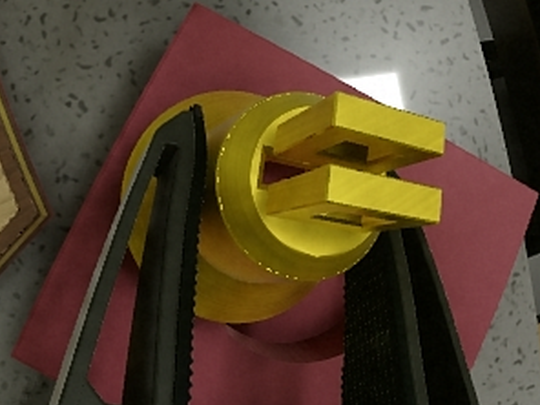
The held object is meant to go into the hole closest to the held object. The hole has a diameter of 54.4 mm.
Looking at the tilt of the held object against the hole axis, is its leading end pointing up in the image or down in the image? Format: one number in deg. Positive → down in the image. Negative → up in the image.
+4
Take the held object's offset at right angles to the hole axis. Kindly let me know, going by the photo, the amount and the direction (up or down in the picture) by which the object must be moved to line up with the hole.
Down, 12.7 mm
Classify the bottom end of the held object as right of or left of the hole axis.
Left
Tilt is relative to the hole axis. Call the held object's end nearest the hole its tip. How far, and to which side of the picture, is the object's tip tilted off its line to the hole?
11° to the left
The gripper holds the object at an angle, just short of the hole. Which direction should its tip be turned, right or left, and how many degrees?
Right, 11 degrees
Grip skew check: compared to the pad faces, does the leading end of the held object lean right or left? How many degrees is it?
1 deg right
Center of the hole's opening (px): x=307, y=257
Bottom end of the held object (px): x=238, y=204
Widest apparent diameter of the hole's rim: 214 px
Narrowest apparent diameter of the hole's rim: 207 px
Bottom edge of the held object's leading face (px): x=241, y=323
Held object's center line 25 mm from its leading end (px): x=282, y=192
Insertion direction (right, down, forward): [-0.22, 0.17, 0.96]
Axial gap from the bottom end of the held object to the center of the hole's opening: 9.5 mm
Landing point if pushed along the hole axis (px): x=233, y=206
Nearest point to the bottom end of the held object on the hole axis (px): x=317, y=259
